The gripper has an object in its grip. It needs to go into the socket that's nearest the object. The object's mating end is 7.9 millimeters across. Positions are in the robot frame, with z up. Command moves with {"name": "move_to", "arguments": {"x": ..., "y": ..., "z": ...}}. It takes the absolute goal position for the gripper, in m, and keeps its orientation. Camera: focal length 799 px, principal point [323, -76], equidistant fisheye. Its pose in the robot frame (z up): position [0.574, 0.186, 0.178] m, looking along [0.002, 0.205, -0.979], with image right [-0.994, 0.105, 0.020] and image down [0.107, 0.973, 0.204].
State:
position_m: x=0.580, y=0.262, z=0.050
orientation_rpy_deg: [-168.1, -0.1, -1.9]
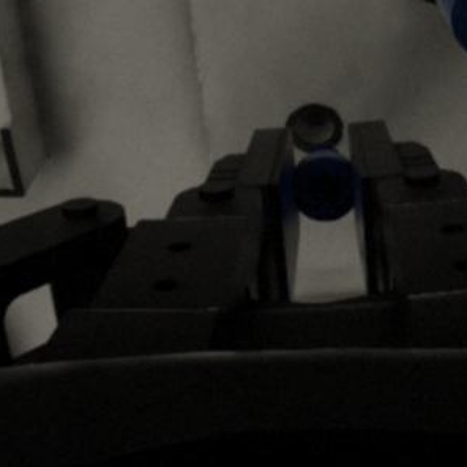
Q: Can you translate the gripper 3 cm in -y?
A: {"name": "move_to", "arguments": {"x": 0.580, "y": 0.232, "z": 0.050}}
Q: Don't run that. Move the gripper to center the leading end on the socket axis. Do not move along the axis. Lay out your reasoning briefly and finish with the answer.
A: Now at x=0.580, y=0.262, z=0.050
Move by x=0.002, y=-0.004, z=0.000
x: 0.580 + 0.002 = 0.582
y: 0.262 - 0.004 = 0.258
z: 0.050 + 0.000 = 0.050
Answer: {"name": "move_to", "arguments": {"x": 0.582, "y": 0.258, "z": 0.050}}
